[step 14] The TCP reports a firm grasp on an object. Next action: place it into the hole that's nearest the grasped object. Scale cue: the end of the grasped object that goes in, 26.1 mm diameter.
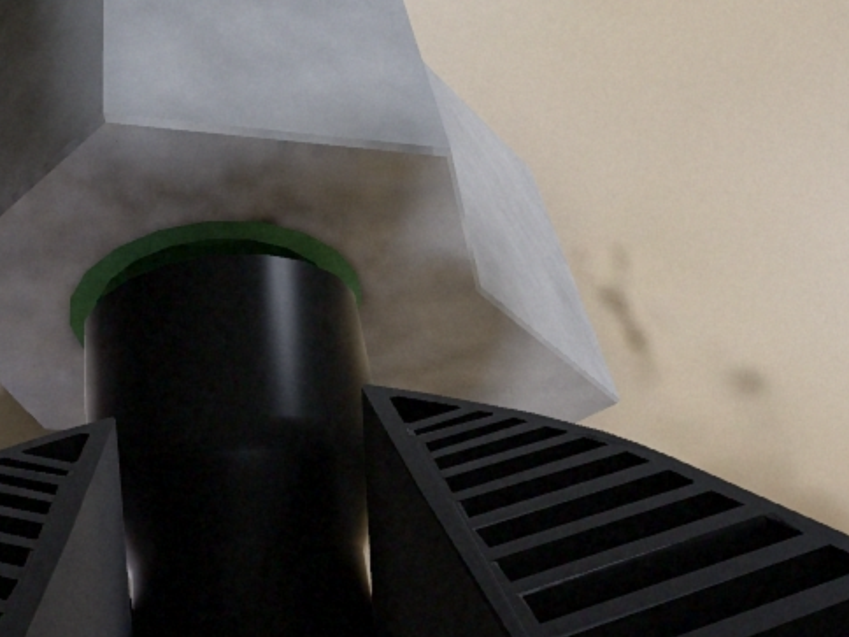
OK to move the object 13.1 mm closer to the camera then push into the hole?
No. That move goes the wrong way. Tilt the object's back end 5° closer to the camera, pivoting on its leading end. Move the object 13.1 mm farther from the camera. Then slide it straight in.
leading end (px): [221, 327]
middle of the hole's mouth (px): [215, 312]
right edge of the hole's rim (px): [335, 302]
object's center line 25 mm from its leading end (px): [252, 606]
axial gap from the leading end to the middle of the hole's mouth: 10.4 mm
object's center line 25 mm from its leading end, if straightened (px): [245, 597]
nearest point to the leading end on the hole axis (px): [222, 396]
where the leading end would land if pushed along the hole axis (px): [213, 241]
